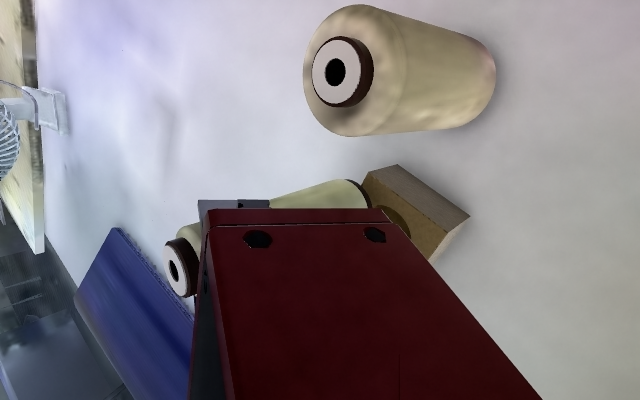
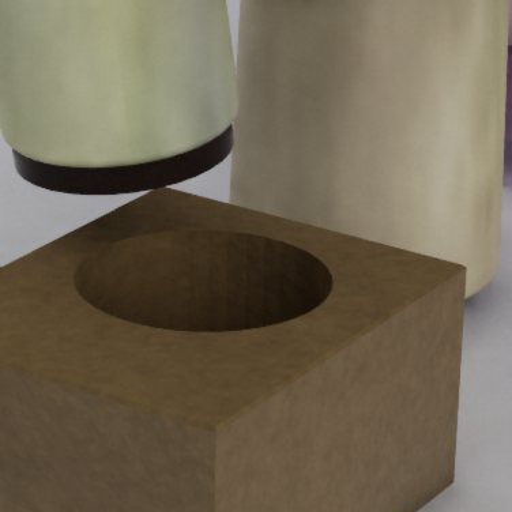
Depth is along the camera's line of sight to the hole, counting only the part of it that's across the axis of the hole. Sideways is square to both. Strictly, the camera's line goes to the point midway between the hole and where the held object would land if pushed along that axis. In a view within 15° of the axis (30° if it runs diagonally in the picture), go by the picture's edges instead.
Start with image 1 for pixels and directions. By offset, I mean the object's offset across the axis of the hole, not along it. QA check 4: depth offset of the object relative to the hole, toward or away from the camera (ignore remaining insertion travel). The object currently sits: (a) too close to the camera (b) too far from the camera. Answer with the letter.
b
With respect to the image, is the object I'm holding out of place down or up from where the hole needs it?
up
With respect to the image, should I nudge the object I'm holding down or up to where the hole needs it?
down
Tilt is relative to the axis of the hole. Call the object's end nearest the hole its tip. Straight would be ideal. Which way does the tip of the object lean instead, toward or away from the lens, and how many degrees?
Toward the lens, 7°
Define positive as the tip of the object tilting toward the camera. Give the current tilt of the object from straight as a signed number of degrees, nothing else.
7
